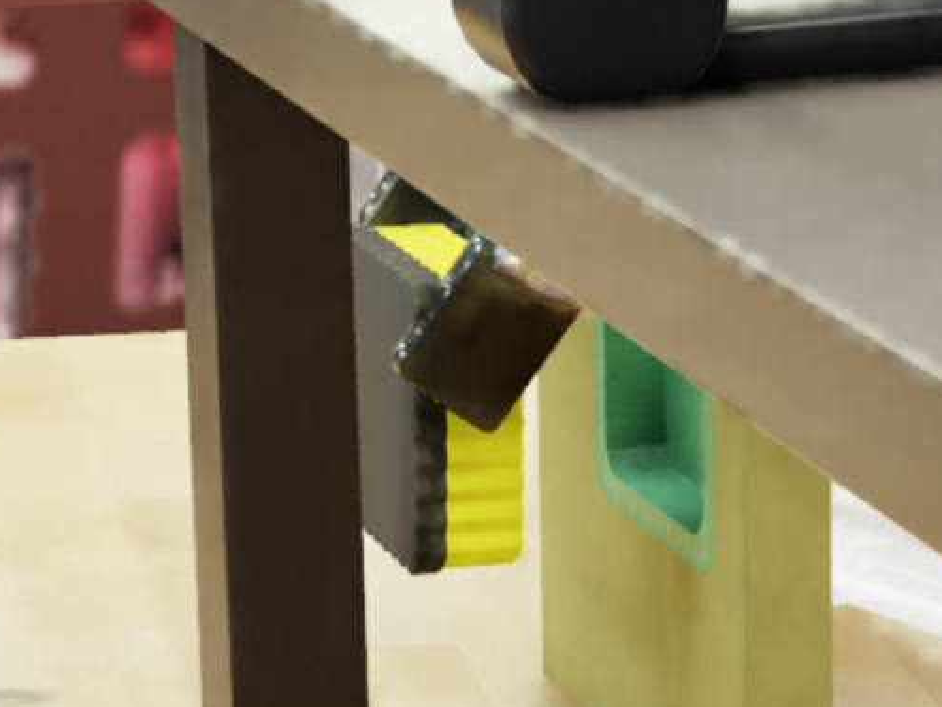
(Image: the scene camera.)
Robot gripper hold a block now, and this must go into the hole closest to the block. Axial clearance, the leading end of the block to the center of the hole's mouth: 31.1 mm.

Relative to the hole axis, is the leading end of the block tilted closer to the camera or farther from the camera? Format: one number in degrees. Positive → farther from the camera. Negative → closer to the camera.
0
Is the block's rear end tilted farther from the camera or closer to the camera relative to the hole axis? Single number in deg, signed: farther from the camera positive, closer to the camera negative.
0
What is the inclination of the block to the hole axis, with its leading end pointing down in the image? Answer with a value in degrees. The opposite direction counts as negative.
1
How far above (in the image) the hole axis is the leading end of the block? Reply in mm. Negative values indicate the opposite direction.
-2.7
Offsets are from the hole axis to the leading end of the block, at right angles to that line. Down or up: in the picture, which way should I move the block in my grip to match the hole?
up
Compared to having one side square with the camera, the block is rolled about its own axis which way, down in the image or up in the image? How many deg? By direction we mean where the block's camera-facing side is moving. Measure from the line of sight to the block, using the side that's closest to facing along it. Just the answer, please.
down, 14 degrees
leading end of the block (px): (481, 390)
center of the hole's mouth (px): (651, 359)
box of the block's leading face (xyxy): [439, 218, 526, 570]
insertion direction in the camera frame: [0.96, -0.08, 0.27]
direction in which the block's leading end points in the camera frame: [0.96, -0.05, 0.28]
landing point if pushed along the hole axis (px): (652, 375)
